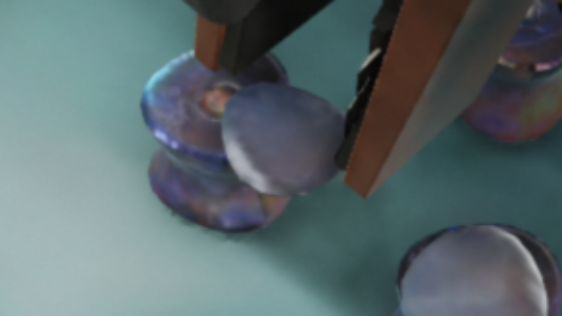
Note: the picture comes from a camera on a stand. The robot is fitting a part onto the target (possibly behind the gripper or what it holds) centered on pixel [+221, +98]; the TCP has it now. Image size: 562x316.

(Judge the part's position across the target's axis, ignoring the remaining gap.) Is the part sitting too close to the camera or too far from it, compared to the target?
Too close
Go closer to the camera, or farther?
Farther.
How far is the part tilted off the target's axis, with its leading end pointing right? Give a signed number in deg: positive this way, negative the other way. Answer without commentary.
-9
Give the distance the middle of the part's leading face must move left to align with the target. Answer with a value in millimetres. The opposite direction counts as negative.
+9
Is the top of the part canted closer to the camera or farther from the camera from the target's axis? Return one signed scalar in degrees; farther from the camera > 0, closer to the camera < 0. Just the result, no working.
+2
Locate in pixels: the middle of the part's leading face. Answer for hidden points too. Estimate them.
(285, 141)
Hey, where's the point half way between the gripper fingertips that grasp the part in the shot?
(337, 73)
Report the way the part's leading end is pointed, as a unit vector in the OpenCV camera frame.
[-0.16, 0.58, 0.80]
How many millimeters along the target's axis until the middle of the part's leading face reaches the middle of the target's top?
3 mm
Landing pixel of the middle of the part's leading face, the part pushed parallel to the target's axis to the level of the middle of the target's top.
(285, 150)
